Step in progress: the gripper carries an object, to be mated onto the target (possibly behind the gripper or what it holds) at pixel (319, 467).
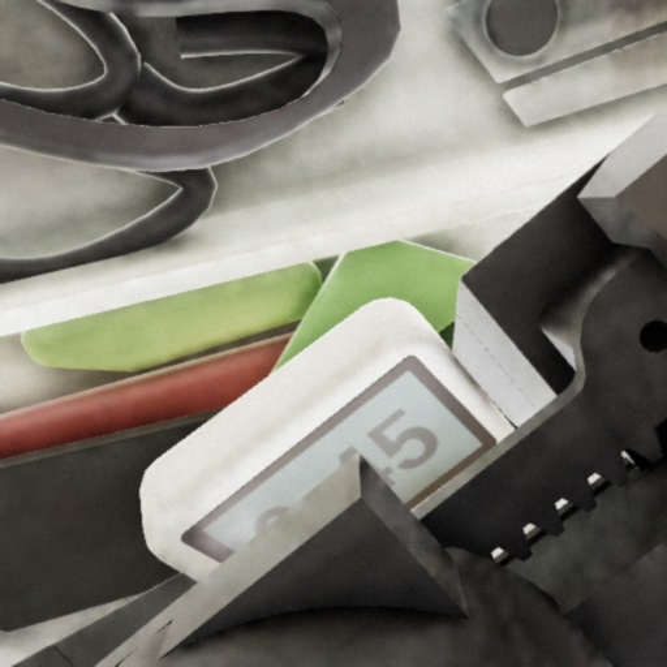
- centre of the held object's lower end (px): (327, 445)
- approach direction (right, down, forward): [-0.17, -0.25, 0.95]
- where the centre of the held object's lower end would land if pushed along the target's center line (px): (314, 415)
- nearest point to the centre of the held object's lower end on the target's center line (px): (331, 503)

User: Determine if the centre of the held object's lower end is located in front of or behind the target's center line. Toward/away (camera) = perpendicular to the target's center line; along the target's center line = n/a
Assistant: in front

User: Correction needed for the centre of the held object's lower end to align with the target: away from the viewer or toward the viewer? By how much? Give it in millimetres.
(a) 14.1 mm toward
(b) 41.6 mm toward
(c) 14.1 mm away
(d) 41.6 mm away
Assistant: c
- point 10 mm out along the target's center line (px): (325, 484)
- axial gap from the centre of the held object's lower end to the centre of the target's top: 19.8 mm

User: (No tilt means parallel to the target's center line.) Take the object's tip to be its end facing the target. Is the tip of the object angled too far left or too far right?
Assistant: Too far left

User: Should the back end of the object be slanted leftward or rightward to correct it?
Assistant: It should be slanted leftward.

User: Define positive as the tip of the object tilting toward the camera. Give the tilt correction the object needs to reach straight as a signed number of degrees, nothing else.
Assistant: -14
